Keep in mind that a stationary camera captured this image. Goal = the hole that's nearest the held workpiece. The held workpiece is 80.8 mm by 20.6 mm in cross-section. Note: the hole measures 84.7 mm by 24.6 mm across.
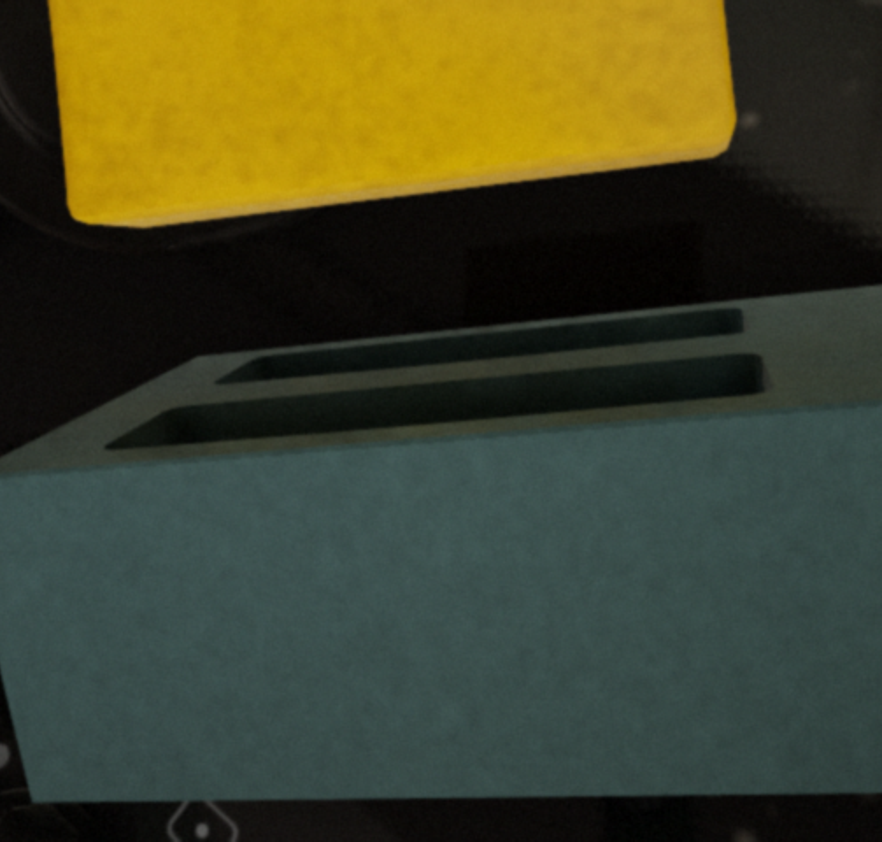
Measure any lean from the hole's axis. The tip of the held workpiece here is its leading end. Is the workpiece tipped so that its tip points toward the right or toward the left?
Its tip points toward the left.
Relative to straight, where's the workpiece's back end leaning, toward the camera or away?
It's leaning away from the camera.
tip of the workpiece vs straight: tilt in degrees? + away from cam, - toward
-7°
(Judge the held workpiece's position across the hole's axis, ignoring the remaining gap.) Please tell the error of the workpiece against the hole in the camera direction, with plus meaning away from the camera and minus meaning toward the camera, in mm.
-2 mm
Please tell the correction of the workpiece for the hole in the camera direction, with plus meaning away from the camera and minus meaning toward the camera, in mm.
+2 mm
